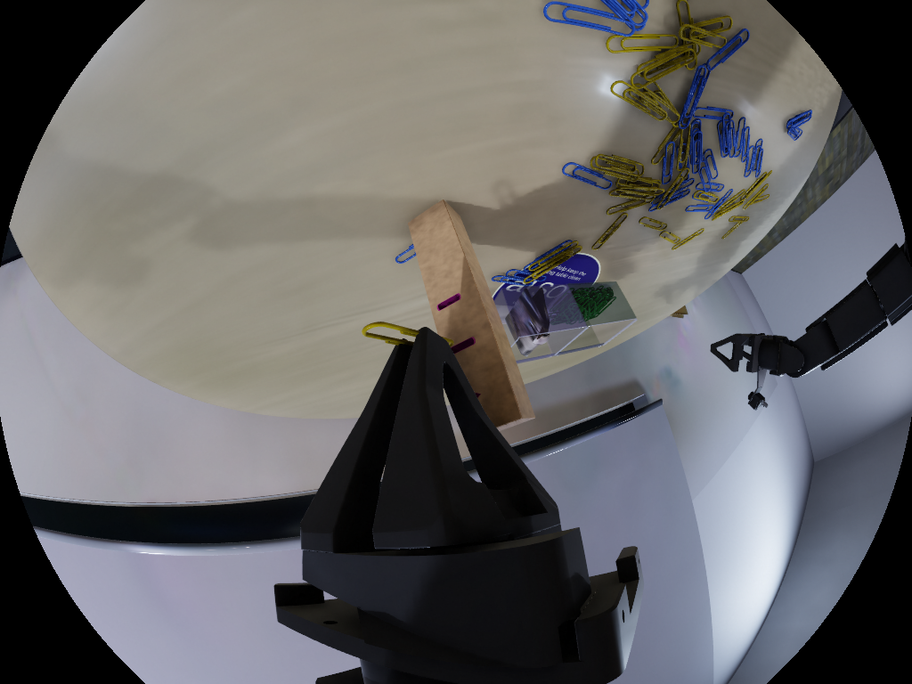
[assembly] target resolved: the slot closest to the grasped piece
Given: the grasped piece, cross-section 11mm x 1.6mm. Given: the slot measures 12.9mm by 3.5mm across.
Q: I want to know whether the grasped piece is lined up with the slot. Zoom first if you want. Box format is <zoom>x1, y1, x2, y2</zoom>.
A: <zoom>380, 280, 490, 390</zoom>
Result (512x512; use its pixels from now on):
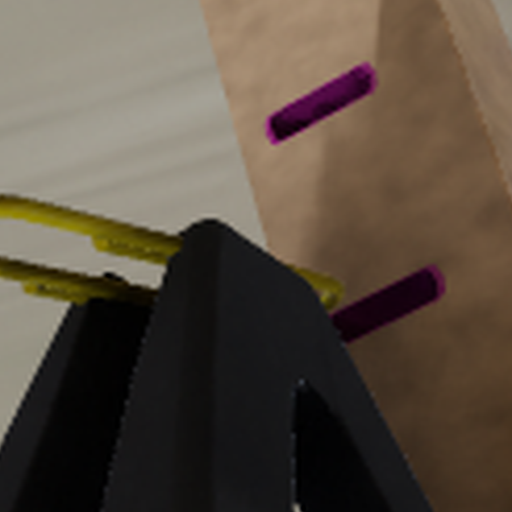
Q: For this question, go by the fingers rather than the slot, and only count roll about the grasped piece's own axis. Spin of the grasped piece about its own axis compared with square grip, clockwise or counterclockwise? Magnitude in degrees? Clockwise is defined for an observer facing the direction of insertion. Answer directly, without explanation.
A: 0 deg
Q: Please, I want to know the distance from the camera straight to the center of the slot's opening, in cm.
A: 14.8 cm
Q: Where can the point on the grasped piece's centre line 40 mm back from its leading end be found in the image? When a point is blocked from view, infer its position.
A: [27, 249]
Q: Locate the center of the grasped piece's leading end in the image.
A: [318, 311]
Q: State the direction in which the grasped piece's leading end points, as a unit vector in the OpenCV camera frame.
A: [0.50, 0.12, 0.86]
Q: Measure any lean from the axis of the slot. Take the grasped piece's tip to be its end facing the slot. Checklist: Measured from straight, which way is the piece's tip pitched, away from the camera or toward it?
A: The tip is pitched 2° away from the camera.
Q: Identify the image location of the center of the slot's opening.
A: [382, 307]
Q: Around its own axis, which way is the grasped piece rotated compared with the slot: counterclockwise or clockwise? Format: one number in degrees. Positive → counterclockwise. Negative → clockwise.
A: -1
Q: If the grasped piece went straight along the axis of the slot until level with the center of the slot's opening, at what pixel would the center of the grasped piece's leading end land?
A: [376, 333]
